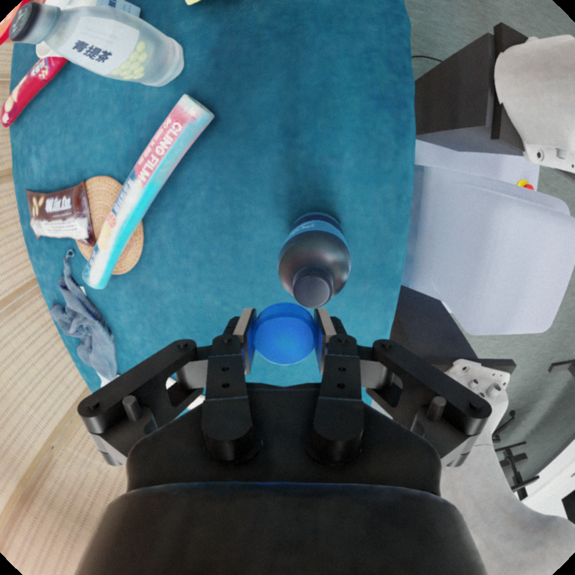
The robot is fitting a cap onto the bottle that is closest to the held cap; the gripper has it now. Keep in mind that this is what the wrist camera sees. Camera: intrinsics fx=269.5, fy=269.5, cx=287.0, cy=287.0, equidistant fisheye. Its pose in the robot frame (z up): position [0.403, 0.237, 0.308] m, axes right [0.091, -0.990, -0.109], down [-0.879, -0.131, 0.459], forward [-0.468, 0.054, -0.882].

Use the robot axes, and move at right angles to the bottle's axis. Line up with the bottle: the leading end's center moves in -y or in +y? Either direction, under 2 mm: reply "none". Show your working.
Move right ≈ 14.1 mm, along [0.00, -1.00, 0.00]
Move away from the camera ≈ -4.4 mm, along [-1.00, 0.00, 0.00]
y: 14.1 × -1.0 + -4.4 × 0.0 = -14.1 mm
Final answer: -y
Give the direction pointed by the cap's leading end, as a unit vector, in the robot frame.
[-0.18, 0.10, -0.98]
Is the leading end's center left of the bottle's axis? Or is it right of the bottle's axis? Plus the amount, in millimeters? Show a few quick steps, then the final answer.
Leading end at (285, 328), bottle at (312, 292)
Gap along the axis ≈ 38.9 mm
Pushed straight on, it lands at (291, 295)
Its miss has a component of 20.4 px left
Scale that way ≈ 1.45 px/mm
Offset = 20.4 / 1.45 = 14.1 mm
Final answer: left, 14.1 mm
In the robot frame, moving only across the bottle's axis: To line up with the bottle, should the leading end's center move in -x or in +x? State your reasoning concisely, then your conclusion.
Move right ≈ 14.1 mm, along [0.00, -1.00, 0.00]
Move away from the camera ≈ -4.4 mm, along [-1.00, 0.00, 0.00]
x: 14.1 × 0.0 + -4.4 × -1.0 = 4.4 mm
Final answer: +x
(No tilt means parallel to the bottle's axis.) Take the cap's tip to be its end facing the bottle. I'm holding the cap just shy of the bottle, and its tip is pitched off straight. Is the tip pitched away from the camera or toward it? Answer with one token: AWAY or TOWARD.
AWAY
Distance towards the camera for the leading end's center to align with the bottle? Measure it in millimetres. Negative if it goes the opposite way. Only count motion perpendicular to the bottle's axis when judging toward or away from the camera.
4.4
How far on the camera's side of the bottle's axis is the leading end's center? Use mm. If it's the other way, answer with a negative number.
-4.4
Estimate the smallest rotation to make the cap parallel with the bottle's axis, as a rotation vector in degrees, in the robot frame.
[-6, -10, 0]
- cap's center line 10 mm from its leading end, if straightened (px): (282, 339)
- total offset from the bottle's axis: 14.8 mm
